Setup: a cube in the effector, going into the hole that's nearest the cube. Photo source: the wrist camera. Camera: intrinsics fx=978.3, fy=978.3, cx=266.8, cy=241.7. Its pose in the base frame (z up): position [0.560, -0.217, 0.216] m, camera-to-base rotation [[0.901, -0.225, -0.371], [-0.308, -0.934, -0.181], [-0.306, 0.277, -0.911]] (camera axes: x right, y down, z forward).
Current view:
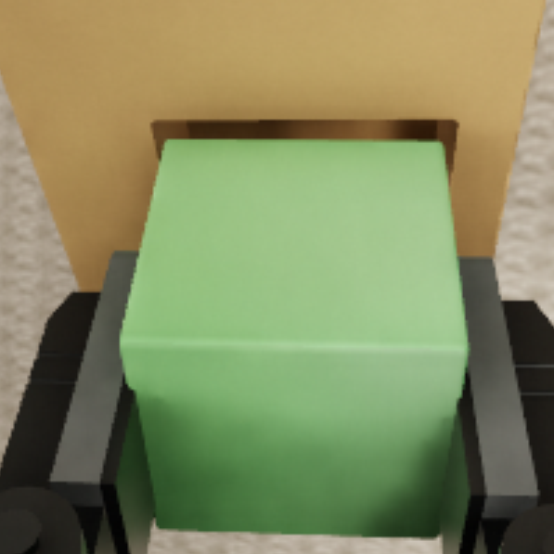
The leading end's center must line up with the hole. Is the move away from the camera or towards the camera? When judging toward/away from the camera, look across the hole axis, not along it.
Away

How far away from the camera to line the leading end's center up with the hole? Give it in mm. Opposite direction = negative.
4.1
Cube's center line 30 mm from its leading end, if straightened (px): [296, 434]
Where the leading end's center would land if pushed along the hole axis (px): [305, 199]
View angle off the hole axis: 51°
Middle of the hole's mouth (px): [307, 217]

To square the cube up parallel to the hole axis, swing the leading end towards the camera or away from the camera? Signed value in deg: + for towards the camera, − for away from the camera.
10

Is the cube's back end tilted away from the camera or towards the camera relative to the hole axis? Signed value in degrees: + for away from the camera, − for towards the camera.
-10
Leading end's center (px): [303, 240]

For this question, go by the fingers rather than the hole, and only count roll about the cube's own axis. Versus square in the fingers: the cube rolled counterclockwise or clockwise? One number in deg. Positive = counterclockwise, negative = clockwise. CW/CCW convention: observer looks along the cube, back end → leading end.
1

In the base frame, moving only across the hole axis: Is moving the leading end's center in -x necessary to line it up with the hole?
Yes
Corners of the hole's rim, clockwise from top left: [149, 120], [459, 119], [435, 297], [187, 295]

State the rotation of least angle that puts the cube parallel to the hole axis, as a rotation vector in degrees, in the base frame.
[9, -3, -2]

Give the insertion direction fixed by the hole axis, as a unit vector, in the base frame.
[0.00, 0.61, -0.79]
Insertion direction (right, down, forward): [0.05, -0.79, 0.61]
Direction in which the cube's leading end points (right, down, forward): [0.06, -0.67, 0.74]
